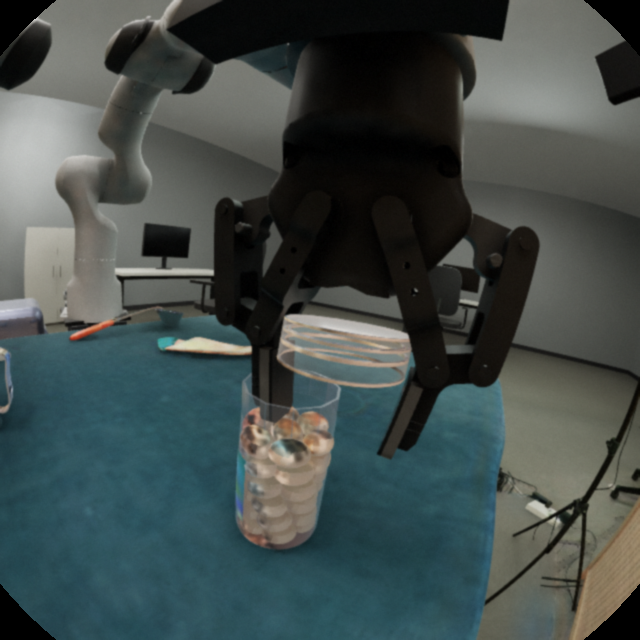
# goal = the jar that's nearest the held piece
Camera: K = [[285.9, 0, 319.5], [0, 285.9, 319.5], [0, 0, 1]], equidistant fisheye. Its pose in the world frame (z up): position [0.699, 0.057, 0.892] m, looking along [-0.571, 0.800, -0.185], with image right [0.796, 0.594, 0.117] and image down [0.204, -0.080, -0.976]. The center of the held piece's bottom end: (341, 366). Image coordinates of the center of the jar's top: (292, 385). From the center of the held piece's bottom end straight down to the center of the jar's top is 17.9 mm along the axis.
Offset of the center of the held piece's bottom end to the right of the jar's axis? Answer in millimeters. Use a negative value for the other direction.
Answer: 21.1

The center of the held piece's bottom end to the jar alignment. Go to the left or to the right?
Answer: Left

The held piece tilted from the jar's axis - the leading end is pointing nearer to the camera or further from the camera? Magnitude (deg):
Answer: Nearer, 5.6°

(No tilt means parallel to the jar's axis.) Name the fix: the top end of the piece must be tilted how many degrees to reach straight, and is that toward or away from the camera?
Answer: 5.6 degrees toward the camera

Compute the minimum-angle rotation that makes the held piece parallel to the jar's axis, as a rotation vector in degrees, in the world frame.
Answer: [6, 1, 0]

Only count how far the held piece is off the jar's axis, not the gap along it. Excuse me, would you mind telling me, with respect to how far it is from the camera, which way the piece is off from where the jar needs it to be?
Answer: Too near the camera

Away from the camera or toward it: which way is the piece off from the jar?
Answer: toward

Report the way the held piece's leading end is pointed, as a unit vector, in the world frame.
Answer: [0.03, -0.10, -0.99]

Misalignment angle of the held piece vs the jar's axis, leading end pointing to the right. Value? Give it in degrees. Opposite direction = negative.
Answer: -2.1

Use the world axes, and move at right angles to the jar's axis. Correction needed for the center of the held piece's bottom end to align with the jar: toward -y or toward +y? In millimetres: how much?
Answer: -y, 1.0 mm

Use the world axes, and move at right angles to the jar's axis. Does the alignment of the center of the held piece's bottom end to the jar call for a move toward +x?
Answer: No

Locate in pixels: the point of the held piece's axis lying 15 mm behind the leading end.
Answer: (347, 331)

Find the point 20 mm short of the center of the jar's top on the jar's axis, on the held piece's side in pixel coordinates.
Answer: (295, 346)

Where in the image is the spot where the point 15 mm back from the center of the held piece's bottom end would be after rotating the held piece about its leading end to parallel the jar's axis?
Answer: (346, 332)

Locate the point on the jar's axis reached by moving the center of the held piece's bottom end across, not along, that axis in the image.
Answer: (295, 350)
